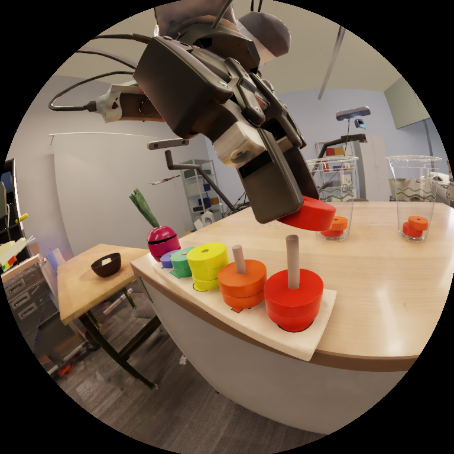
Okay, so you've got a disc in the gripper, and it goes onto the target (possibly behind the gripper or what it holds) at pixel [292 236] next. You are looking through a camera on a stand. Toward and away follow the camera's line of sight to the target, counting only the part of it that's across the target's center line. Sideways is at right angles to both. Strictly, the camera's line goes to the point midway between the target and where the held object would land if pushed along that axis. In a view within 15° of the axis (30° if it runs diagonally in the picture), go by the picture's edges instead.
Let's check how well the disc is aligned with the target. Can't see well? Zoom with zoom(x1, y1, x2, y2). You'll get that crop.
zoom(230, 180, 350, 300)
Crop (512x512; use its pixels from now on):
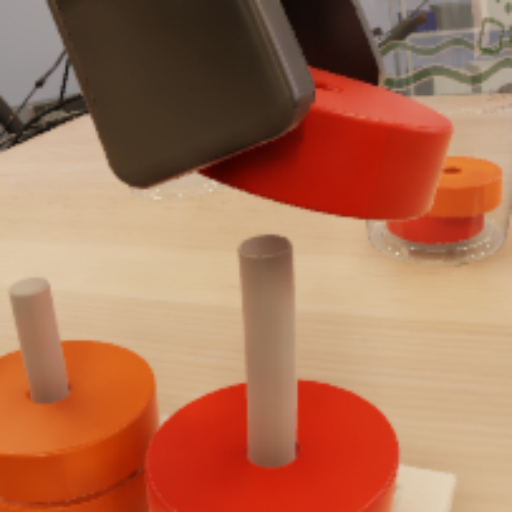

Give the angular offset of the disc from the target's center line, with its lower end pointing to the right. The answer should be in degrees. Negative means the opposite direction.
-19

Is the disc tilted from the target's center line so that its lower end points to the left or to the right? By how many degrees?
left, 19°

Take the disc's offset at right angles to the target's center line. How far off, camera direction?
4.9 mm too far from the camera.

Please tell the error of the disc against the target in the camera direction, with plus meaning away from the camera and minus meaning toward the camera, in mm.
+4.9 mm

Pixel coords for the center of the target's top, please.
(264, 243)

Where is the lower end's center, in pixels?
(290, 162)

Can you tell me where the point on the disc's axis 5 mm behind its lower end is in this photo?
(299, 123)

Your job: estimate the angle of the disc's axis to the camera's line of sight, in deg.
77°

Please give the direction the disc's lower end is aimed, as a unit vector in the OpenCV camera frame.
[-0.11, 0.92, 0.37]

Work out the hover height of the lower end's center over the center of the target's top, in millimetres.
8.4 mm

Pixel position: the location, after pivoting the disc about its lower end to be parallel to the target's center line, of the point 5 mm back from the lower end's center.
(286, 122)

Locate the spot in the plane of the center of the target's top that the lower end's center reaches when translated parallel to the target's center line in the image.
(295, 226)
